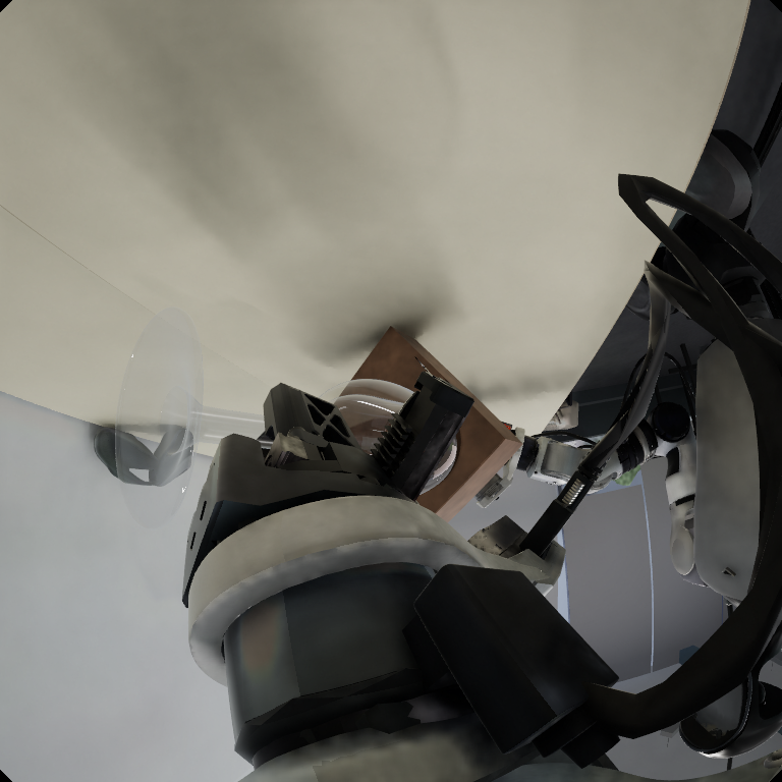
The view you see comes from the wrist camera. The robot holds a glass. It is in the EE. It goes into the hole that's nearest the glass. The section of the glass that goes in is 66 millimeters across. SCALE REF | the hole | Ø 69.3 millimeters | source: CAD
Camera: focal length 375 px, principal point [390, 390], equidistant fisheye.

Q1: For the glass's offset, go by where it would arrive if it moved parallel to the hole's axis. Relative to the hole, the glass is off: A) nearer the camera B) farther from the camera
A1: A
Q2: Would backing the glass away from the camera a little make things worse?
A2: No
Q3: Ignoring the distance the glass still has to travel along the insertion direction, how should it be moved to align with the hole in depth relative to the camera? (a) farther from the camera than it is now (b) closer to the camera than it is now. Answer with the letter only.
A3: a
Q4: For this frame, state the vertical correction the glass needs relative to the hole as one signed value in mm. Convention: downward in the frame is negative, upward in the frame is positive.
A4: +3.1 mm
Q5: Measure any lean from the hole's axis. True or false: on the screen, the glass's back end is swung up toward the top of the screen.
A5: False
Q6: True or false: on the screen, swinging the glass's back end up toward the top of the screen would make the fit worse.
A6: False
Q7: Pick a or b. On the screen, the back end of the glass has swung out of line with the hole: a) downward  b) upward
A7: a
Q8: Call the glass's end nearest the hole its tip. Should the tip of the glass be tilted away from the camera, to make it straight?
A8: No
